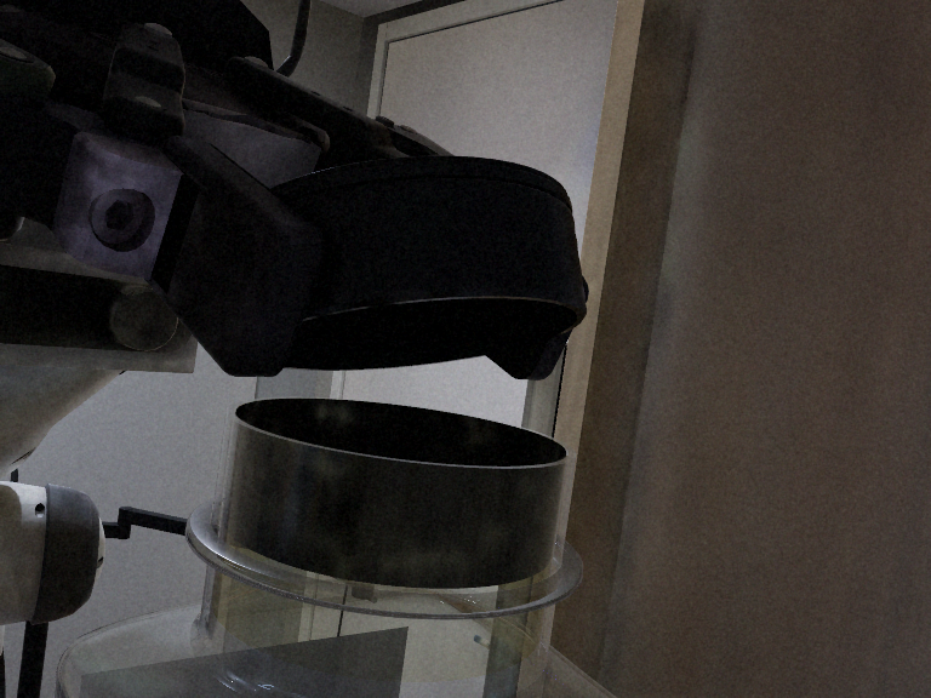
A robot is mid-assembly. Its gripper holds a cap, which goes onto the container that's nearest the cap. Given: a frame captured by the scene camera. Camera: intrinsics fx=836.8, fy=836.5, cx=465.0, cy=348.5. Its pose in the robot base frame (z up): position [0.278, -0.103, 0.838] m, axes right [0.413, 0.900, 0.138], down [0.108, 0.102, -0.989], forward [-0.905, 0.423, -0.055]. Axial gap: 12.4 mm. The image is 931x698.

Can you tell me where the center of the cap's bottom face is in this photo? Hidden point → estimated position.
(414, 339)
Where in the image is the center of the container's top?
(404, 426)
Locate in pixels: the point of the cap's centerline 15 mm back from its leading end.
(405, 250)
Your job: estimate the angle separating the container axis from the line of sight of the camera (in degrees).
81
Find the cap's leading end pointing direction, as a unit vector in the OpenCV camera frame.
[0.11, 0.98, -0.17]
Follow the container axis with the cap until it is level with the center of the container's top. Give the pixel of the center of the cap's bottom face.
(404, 415)
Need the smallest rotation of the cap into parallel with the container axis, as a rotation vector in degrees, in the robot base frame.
[-8, 18, 0]
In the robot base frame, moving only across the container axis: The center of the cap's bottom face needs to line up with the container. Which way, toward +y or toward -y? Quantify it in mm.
4.3 mm -y
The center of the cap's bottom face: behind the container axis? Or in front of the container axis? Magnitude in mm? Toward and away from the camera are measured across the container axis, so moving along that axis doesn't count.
12.2 mm behind
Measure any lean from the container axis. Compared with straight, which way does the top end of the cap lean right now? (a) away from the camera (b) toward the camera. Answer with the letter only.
a
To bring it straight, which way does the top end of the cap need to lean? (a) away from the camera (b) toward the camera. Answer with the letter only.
b
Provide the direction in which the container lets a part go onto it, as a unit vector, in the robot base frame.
[0.00, 0.00, -1.00]
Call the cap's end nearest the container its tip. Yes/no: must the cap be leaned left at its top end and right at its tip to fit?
no
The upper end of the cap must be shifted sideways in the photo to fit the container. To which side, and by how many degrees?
Right, 14°
